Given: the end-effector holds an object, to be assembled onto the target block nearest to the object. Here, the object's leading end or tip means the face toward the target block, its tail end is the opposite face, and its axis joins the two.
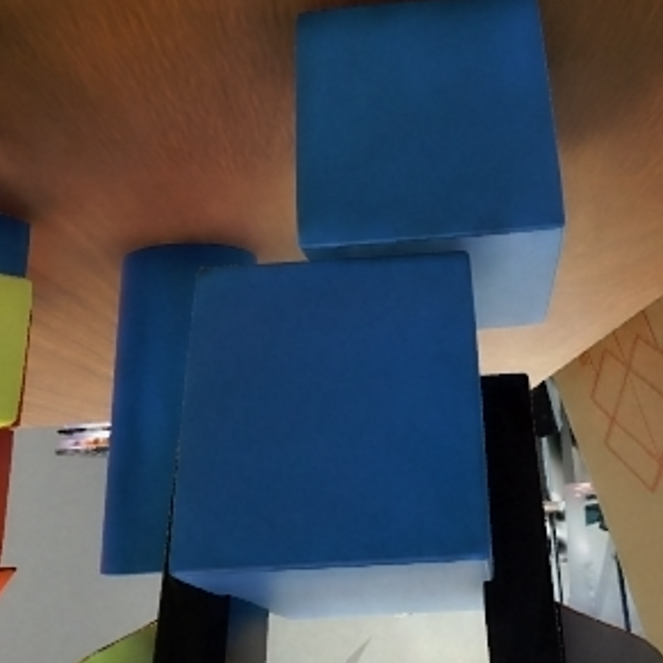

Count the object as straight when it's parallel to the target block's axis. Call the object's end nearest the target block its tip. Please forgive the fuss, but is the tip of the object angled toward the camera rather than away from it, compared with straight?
No
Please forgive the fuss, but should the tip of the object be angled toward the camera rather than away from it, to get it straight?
Yes
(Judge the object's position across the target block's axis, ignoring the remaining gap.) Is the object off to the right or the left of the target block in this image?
The left
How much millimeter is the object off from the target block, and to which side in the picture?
11.1 mm to the left
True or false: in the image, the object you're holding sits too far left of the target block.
True
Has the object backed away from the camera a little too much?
Yes
